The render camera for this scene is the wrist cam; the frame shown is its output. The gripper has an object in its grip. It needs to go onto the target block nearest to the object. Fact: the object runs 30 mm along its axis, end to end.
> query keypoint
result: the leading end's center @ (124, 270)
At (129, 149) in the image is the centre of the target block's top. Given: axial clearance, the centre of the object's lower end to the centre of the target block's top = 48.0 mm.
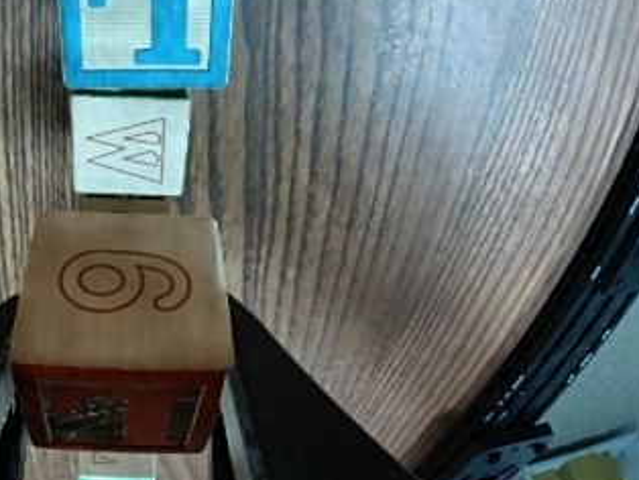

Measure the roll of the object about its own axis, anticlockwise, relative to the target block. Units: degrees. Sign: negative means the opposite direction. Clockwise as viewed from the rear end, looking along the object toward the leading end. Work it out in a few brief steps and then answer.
Across its leading end, its midline runs from (42, 266) to (206, 272)
Matched to the target block, that would run from (43, 266) to (206, 271)
So it's rolled about 1° clockwise
=> -1
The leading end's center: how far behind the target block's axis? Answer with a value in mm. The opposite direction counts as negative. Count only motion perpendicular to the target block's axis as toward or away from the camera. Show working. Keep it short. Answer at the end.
Leading end at (124, 270), target block at (129, 149)
Gap along the axis ≈ 48.0 mm
Pushed straight on, it lands at (130, 136)
Its miss has a component of 12.5 px toward the viewer
Scale that way ≈ 3.37 px/mm
Offset = 12.5 / 3.37 = 3.7 mm
=> -3.7
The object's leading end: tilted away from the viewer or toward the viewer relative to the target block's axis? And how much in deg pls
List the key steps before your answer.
Leading end at (124, 270)
20 mm back along its center line: (121, 364)
If it were straight, that would be at (120, 358)
The difference has a component of 6.4 px away from the viewer
At about 3.7 px/mm, that's 6.4 / 3.7 = 1.7 mm
Its rear end leans asin(1.7 / 20) = 5° that way, so its leading end points toward the viewer
=> 5 deg toward
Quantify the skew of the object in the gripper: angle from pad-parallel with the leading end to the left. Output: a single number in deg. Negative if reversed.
-1
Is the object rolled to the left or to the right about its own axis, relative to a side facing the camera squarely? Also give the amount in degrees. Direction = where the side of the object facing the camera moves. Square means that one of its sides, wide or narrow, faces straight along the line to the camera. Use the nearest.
0 deg
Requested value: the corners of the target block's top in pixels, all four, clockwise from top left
(69, 95), (191, 99), (182, 197), (72, 194)
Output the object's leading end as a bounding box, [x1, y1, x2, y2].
[36, 206, 217, 319]
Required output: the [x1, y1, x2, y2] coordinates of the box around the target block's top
[69, 95, 191, 197]
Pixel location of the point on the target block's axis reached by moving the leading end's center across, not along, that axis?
(123, 284)
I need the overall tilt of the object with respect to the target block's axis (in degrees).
5
